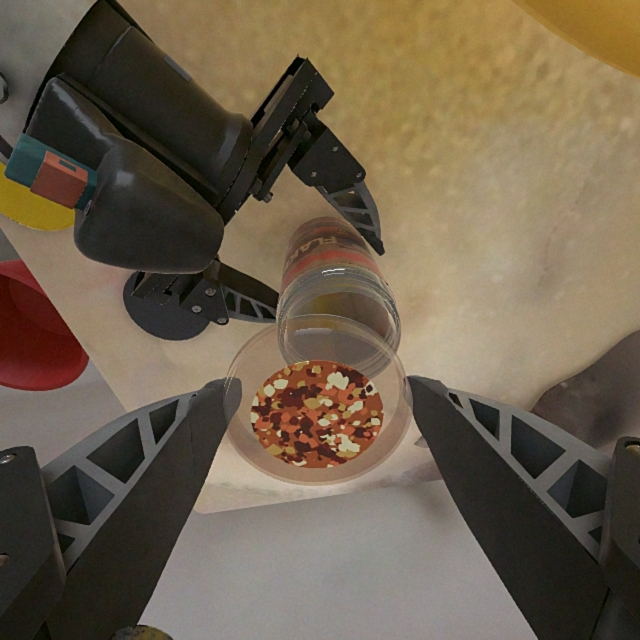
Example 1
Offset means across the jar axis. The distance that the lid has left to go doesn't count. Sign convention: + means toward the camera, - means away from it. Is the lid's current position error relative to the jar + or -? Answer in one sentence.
The error is +.
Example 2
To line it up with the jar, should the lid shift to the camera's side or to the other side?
the other side
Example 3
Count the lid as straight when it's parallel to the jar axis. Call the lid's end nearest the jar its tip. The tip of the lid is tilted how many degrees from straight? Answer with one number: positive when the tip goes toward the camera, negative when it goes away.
-8°
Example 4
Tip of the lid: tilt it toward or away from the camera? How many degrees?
Toward, 8°
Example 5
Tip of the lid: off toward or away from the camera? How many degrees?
Away, 8°
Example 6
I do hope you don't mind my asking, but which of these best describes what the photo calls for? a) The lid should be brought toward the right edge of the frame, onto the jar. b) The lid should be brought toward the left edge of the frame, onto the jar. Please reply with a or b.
a
